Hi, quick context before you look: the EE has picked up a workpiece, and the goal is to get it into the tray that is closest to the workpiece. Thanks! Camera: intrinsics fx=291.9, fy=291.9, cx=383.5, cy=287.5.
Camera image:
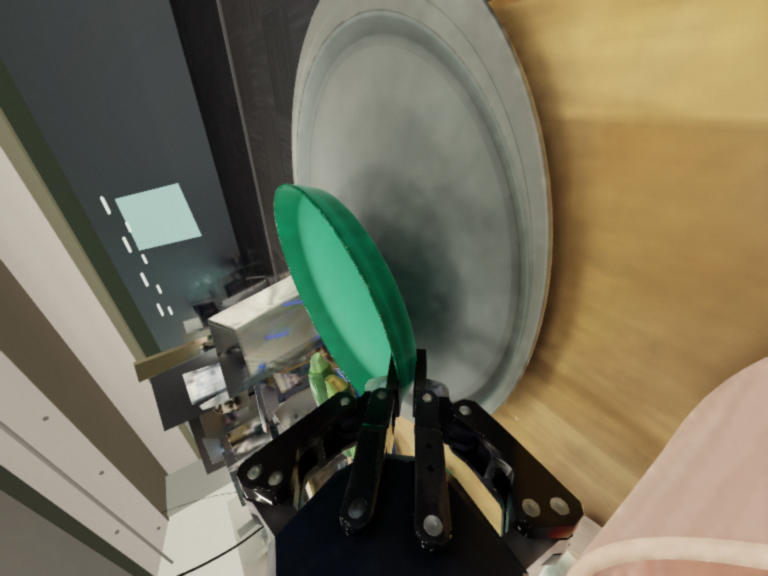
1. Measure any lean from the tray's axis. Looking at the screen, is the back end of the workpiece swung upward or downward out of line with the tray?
downward
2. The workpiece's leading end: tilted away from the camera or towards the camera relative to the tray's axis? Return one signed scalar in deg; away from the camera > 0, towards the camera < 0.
-3
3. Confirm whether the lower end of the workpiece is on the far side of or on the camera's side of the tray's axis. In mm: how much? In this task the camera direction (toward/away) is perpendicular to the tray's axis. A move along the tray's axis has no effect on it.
camera's side, 16 mm
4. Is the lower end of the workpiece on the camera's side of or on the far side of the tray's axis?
camera's side
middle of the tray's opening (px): [363, 256]
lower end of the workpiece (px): [350, 293]
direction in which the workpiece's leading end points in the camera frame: [0.81, -0.41, 0.42]
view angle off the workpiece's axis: 72°
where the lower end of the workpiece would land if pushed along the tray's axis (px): [380, 283]
